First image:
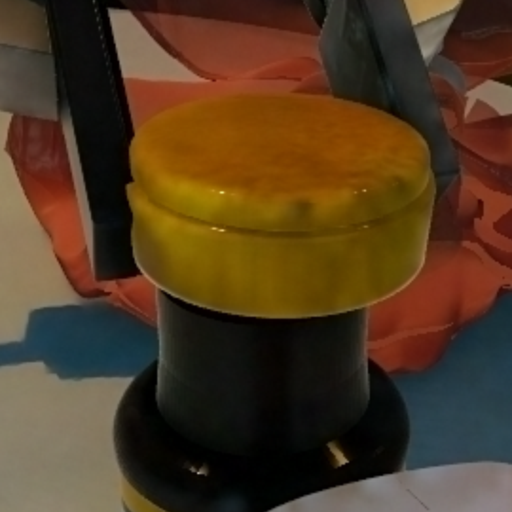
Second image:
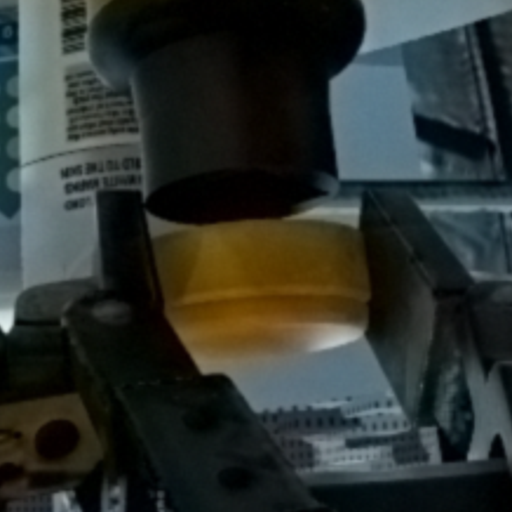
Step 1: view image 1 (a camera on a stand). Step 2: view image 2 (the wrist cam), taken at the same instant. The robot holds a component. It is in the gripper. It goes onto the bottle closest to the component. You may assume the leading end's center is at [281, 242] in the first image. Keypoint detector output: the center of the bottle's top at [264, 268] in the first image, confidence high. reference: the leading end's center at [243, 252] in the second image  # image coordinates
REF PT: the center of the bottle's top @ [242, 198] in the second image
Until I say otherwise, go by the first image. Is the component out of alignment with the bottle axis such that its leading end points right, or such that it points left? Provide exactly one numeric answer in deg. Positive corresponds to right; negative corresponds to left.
0
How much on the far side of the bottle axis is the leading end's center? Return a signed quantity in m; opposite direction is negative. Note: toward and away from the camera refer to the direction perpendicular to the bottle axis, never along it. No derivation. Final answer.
-0.0057
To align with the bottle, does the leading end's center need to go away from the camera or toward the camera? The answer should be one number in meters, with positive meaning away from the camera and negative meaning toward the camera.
+0.0057
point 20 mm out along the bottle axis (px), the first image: [263, 139]
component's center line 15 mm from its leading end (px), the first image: [282, 139]
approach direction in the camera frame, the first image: [-0.05, 0.85, 0.52]
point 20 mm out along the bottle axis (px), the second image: [251, 322]
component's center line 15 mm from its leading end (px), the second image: [250, 343]
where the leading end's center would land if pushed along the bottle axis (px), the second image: [240, 209]
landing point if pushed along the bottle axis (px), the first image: [281, 287]
